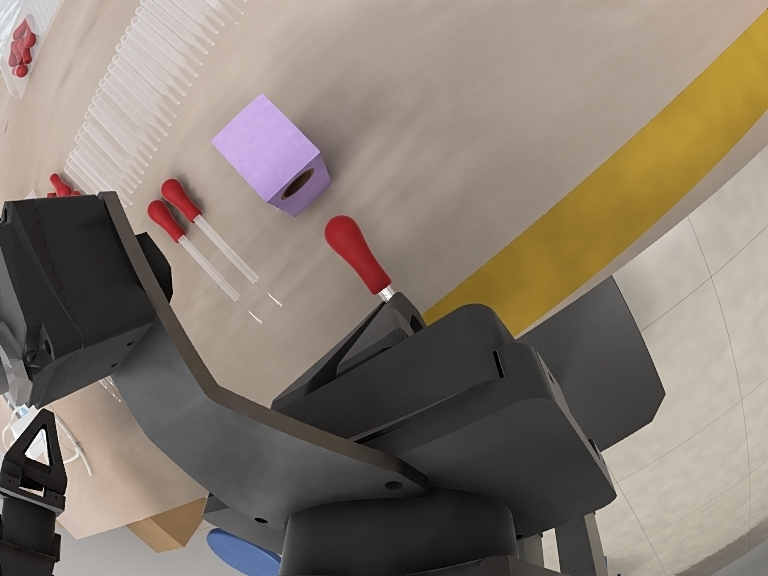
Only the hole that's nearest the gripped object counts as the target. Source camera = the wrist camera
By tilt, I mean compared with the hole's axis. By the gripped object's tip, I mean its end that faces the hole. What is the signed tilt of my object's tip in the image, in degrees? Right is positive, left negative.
7°
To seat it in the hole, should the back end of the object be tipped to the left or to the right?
right
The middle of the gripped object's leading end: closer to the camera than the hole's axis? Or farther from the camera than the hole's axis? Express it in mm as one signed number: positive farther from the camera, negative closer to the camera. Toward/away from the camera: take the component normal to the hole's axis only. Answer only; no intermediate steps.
0.4
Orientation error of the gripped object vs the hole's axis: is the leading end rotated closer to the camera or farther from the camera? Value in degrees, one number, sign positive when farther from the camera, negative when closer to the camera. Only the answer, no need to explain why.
0
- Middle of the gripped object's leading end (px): [331, 218]
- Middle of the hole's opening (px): [297, 184]
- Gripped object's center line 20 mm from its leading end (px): [358, 255]
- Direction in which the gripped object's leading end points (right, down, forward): [-0.59, -0.80, -0.12]
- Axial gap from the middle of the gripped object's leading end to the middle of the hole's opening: 21.3 mm
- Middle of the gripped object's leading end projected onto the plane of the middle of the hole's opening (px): [298, 183]
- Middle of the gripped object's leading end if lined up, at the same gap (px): [330, 219]
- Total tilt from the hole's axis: 7°
